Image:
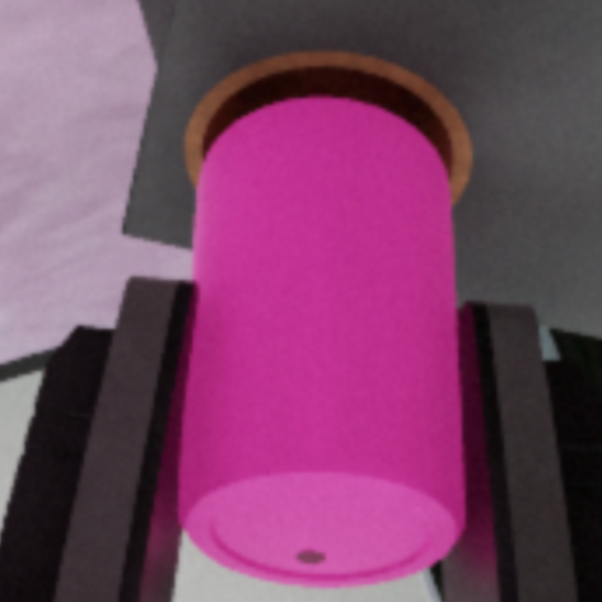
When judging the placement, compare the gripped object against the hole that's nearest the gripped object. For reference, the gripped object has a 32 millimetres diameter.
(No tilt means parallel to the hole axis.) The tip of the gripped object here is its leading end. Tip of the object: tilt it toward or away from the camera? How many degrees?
Toward, 5°
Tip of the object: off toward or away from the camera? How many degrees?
Away, 5°
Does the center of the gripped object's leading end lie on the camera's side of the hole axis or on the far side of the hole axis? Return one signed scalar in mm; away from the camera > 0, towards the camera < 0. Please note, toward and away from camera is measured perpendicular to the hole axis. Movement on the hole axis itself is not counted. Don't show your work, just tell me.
0
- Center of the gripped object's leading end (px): (324, 196)
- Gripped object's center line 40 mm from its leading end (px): (312, 474)
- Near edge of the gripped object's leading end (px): (329, 95)
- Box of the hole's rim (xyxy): [202, 67, 453, 242]
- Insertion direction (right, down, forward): [0.02, -0.77, 0.64]
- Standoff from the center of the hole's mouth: 6 mm
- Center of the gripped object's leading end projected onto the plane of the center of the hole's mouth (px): (325, 163)
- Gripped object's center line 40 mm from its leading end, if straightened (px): (310, 488)
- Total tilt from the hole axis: 5°
